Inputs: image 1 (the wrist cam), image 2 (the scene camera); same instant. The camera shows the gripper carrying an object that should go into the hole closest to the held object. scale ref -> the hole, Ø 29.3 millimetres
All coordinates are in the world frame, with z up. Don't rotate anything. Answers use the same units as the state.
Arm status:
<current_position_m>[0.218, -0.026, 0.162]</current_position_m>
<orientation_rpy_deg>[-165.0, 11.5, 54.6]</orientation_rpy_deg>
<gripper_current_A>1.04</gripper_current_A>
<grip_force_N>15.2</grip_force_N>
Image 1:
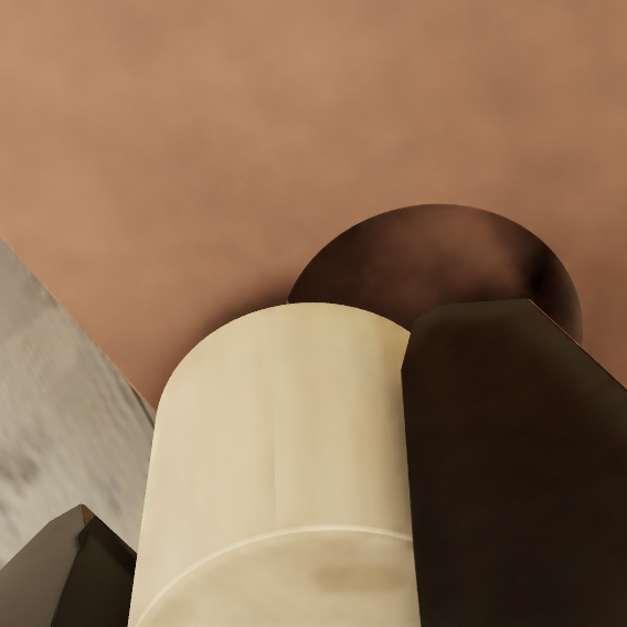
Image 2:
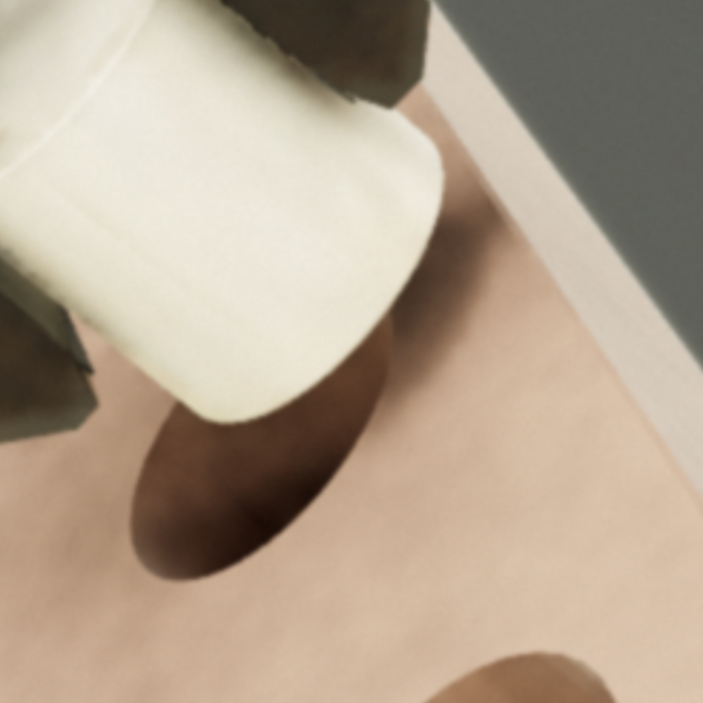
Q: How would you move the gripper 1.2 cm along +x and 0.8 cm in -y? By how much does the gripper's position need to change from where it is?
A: [0.012, -0.008, 0.000]
